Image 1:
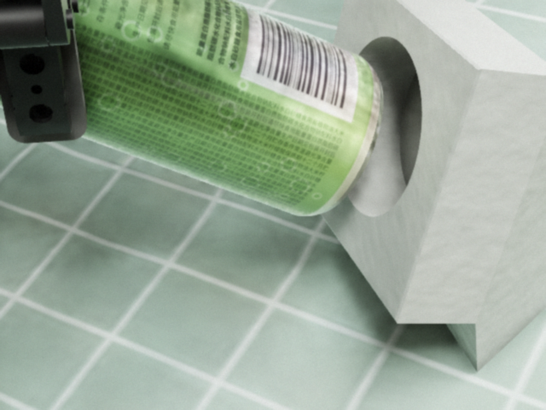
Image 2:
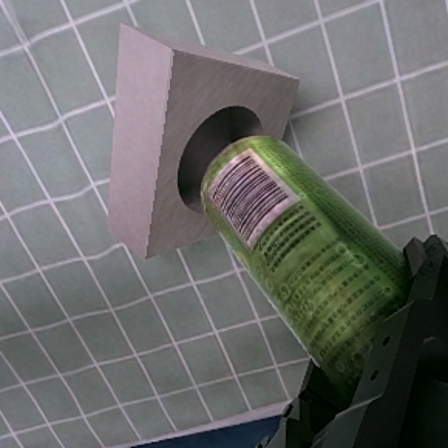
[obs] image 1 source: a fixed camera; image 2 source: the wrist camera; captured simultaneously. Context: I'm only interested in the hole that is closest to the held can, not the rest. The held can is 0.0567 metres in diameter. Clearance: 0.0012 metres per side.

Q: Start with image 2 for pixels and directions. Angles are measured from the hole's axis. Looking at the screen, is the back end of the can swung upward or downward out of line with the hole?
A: downward
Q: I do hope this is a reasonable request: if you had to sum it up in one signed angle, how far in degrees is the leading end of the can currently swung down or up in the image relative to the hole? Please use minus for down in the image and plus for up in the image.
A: +12°
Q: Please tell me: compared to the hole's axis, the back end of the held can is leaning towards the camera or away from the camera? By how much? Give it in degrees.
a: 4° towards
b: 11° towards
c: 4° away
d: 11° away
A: b
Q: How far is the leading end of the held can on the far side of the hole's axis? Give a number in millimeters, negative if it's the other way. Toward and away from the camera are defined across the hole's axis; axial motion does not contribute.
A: 10.5
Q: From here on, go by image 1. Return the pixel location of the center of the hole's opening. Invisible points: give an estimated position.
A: (376, 126)
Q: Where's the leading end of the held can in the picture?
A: (339, 140)
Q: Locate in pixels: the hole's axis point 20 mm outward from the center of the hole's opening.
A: (321, 122)
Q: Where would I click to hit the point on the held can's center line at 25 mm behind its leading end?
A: (275, 115)
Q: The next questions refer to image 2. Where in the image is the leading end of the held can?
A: (245, 179)
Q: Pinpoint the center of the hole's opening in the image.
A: (225, 163)
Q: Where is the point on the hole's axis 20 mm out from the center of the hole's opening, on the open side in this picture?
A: (254, 181)
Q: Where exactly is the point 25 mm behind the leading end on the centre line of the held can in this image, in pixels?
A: (270, 207)
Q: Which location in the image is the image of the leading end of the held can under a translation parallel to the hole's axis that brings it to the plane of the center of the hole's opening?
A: (234, 172)
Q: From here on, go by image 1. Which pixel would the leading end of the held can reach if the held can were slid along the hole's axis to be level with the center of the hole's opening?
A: (362, 142)
